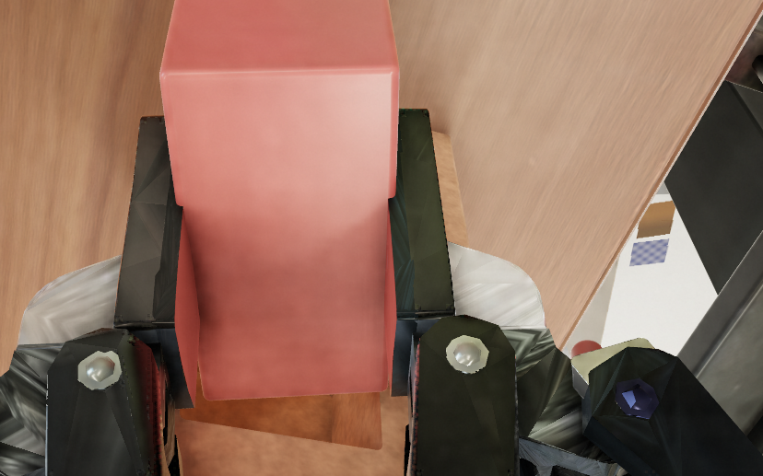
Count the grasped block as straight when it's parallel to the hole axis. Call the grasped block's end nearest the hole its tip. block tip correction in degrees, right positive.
-17
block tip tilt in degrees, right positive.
17
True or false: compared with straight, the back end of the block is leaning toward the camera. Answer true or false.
true
